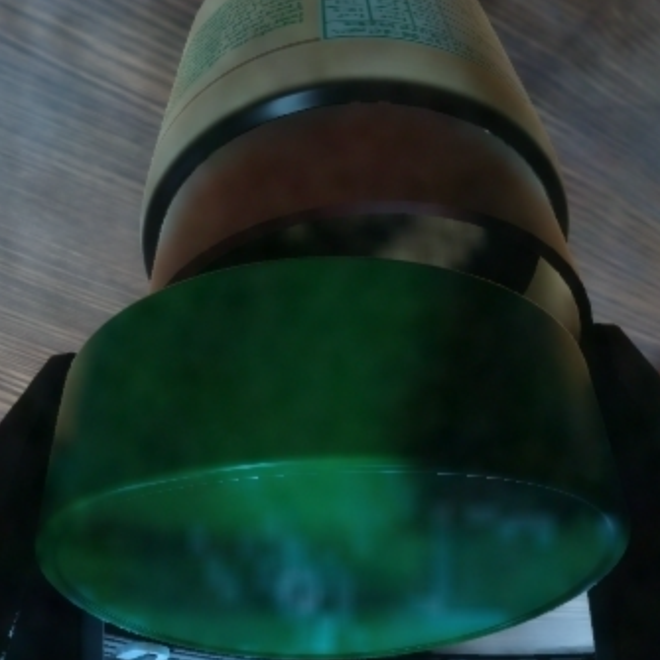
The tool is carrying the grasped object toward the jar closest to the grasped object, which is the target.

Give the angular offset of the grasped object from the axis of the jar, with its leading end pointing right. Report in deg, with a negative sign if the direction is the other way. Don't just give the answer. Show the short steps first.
Leading end at [328, 440]
20 mm back along its center line: [335, 590]
If it were straight, that would be at [337, 589]
The difference has a component of 1.7 px left
At about 9.13 px/mm, that's 1.7 / 9.13 = 0.2 mm
Its back end leans asin(0.2 / 20) = 1° that way, so its leading end points right
Final answer: +1
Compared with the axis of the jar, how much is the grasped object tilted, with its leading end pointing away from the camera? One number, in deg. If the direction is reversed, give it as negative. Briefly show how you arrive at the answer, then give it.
If it were straight, the grasped object would be seen about 59° from end-on
It's seen about 59° from end-on
Its back end leans 59 - 59 = 0°
Final answer: 0
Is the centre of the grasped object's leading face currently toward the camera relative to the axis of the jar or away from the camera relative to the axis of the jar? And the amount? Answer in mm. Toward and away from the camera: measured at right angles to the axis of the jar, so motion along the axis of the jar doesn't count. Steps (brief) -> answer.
Leading end at [328, 440], jar at [368, 377]
Gap along the axis ≈ 7.4 mm
Pushed straight on, it lands at [326, 393]
Its miss has a component of 12.9 px away from the camera
Scale that way ≈ 4.41 px/mm
Offset = 12.9 / 4.41 = 2.9 mm
Final answer: 2.9 mm away
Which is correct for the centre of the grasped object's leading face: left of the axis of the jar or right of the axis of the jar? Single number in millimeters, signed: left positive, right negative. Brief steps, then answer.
Leading end at [328, 440], jar at [368, 377]
Gap along the axis ≈ 7.4 mm
Pushed straight on, it lands at [326, 393]
Its miss has a component of 43.6 px left
Scale that way ≈ 7.7 px/mm
Offset = 43.6 / 7.7 = 5.7 mm
Final answer: +5.7
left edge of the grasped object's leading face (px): [78, 444]
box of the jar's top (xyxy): [136, 201, 592, 483]
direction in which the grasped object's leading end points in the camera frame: [-0.06, -0.61, 0.79]
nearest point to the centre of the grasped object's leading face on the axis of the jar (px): [373, 425]
